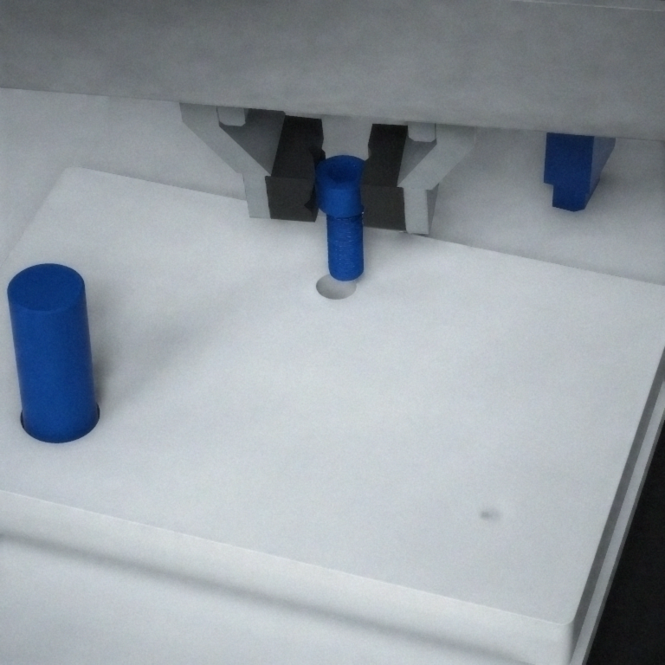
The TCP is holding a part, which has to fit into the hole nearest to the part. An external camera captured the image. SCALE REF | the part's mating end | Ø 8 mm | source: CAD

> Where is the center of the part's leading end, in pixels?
(346, 269)
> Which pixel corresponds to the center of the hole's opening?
(336, 285)
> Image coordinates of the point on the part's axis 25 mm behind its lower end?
(343, 183)
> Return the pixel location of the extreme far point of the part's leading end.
(346, 257)
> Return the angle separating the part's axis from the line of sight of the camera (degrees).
49°
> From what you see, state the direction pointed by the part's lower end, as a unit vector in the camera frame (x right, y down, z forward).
[0.03, 0.74, 0.67]
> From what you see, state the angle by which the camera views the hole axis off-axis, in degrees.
49°
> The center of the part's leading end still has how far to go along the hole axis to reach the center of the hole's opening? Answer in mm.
3 mm
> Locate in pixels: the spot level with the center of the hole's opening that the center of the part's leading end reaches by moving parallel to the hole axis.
(346, 278)
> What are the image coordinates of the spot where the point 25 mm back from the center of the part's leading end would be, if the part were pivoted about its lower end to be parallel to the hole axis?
(345, 183)
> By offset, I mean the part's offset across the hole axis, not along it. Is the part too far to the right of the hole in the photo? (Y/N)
Y
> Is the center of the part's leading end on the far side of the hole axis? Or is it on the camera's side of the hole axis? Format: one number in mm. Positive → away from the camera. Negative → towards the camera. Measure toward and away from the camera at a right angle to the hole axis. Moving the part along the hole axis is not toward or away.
2
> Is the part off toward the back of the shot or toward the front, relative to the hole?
Toward the back
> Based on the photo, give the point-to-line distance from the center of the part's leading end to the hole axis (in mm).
3 mm
